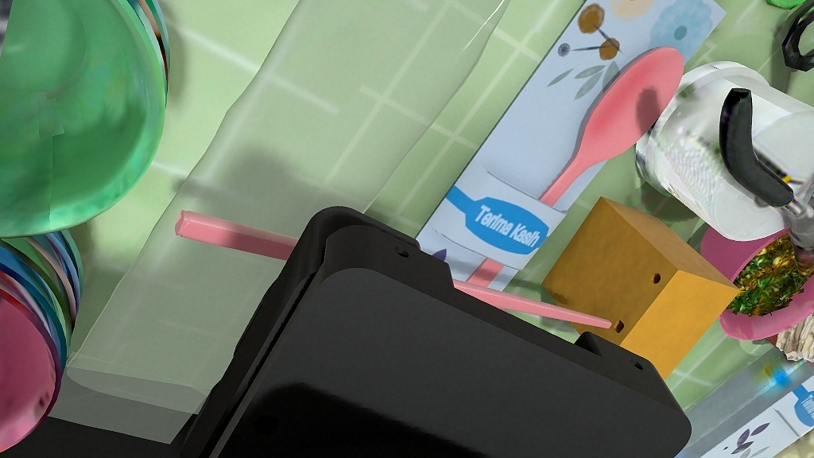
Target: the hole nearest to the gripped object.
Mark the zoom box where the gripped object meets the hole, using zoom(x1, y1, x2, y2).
zoom(540, 270, 650, 380)
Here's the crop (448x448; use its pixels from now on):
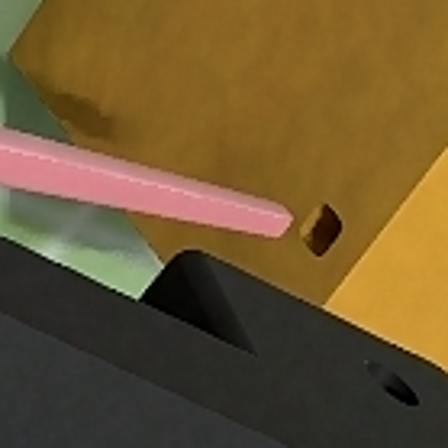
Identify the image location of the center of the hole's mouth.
[321, 229]
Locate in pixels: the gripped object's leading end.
[277, 220]
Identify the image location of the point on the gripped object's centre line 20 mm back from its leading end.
[159, 192]
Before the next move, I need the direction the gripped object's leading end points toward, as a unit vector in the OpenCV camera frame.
[0.79, 0.23, 0.57]
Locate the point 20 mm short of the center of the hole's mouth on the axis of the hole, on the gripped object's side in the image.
[189, 196]
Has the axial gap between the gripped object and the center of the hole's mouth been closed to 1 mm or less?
no
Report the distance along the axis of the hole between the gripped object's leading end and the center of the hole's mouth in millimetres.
10.4 mm
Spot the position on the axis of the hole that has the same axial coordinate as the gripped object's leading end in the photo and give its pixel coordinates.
[253, 212]
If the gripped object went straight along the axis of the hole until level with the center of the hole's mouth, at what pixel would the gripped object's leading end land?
[344, 237]
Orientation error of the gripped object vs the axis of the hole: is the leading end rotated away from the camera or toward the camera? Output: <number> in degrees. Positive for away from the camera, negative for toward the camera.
+8
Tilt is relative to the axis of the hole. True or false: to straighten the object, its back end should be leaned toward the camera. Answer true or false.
false
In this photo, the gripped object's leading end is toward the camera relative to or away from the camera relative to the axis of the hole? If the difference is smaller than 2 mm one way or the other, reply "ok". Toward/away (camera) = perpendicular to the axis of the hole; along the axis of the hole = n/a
toward
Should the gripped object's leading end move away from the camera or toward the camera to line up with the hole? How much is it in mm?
away, 3.5 mm
